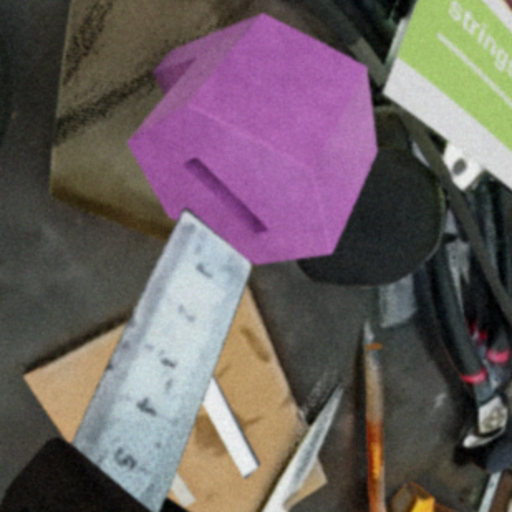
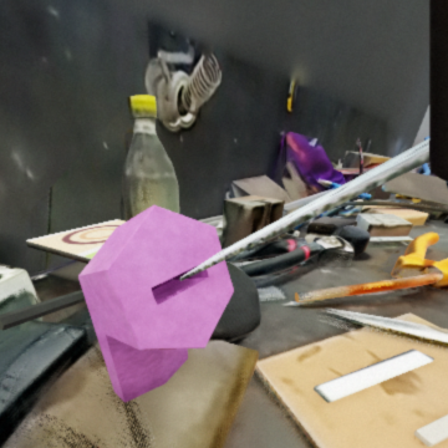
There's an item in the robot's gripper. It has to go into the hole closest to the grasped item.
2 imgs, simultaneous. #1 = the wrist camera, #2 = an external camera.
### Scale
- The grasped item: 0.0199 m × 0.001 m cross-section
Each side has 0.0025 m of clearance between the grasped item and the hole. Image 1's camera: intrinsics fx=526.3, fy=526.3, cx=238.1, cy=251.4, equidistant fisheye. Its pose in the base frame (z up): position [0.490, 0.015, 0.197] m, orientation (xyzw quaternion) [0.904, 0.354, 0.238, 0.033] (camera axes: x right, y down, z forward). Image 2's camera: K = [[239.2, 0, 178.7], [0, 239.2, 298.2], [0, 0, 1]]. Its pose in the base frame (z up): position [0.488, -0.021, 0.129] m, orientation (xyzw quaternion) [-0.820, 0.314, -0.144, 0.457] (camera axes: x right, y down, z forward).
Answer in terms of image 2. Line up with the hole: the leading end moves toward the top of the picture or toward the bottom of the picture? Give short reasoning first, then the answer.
Leading end at (201, 265), hole at (182, 282)
Gap along the axis ≈ 10.9 mm
Pushed straight in, it lands at (180, 268)
Its miss has a component of 13.9 px toward the top of the picture
Scale that way ≈ 2.88 px/mm
Offset = 13.9 / 2.88 = 4.8 mm
=> Down

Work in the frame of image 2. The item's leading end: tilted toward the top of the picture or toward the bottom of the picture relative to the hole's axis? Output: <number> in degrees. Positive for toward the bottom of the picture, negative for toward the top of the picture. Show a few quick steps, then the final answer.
Leading end at (201, 265)
50 mm back along its center line: (416, 154)
If it were straight, that would be at (433, 233)
The difference has a component of 80.2 px toward the top of the picture
At about 7.58 px/mm, that's 80.2 / 7.58 = 10.6 mm
Its back end leans asin(10.6 / 50) = 12° that way, so its leading end points toward the bottom of the picture
=> 12

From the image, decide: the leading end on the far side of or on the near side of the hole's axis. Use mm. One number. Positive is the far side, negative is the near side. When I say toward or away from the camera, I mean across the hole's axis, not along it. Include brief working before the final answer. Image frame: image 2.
Image 2: leading end at (201, 265), hole at (182, 282)
Image 1: leading end at (220, 235), hole at (226, 197)
Let g be the gap along the axis, d the offset away from image 2's camera, and s the offset downward in image 2
s ≈ -4.8 mm
In image 2 it looks 6.1 mm out along the axis: 0.59 g + 0.81 d + 0.04 s = 6.1
In image 1 it looks 7.4 mm out along the axis: 0.86 g + 0.34 d + 0.39 s = 7.4
Solving: g = 10.8 mm, d = -0.1 mm
=> -0.1

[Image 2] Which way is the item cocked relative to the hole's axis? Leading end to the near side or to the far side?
Far side

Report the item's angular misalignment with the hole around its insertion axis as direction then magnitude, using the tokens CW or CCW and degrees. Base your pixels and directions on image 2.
CCW 6

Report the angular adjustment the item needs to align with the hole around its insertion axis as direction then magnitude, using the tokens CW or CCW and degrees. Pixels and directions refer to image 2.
CW 6
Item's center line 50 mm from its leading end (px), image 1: (126, 456)
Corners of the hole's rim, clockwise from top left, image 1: (181, 163), (196, 156), (270, 230), (254, 234)
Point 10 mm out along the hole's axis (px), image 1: (206, 231)
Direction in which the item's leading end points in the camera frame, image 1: [0.29, -0.74, 0.60]
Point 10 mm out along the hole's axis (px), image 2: (200, 281)
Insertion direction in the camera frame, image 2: [-0.57, -0.02, 0.82]
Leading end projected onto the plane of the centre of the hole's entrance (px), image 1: (243, 197)

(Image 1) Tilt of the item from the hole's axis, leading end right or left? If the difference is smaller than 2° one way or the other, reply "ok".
Left

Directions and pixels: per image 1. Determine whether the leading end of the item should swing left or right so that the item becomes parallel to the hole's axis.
Right
